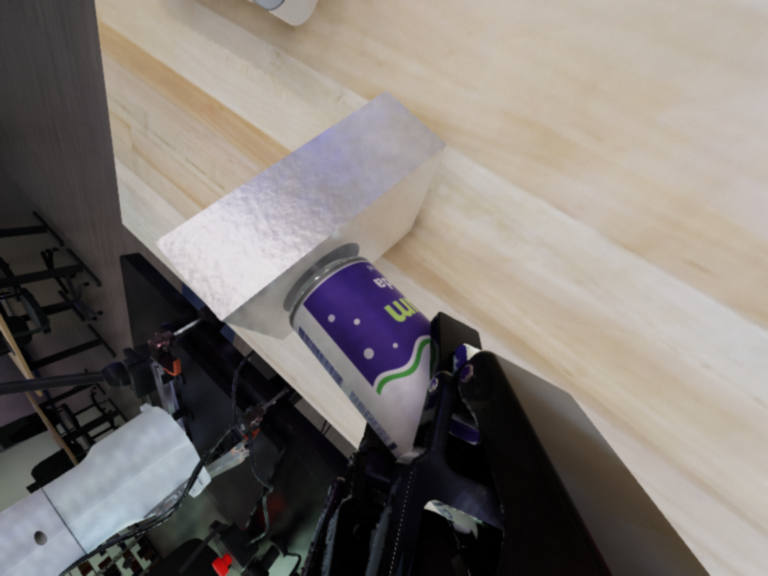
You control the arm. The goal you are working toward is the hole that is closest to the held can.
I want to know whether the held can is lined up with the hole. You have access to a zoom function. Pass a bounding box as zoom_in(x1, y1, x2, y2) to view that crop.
zoom_in(230, 190, 510, 470)
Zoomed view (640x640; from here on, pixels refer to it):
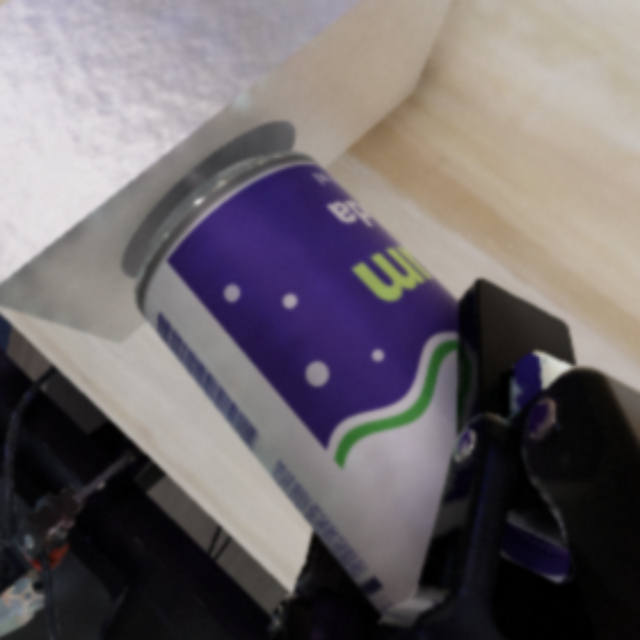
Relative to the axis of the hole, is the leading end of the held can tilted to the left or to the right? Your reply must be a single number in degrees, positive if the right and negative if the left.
1
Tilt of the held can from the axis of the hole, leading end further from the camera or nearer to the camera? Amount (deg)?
11 degrees further
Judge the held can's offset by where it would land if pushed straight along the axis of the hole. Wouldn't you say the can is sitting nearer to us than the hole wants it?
Yes
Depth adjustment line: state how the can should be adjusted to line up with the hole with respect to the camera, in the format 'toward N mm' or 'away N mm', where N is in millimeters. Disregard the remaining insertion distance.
away 3.7 mm
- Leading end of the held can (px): (222, 225)
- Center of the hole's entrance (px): (214, 202)
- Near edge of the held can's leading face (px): (188, 189)
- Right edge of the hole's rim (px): (295, 129)
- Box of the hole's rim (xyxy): [121, 120, 295, 278]
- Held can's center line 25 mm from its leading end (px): (290, 300)
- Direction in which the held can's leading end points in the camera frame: [-0.67, -0.67, 0.30]
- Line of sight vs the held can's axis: 64 degrees
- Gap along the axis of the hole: 0.67 cm
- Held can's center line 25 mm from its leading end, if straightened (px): (293, 302)
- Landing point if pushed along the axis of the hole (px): (203, 205)
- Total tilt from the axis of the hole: 11 degrees
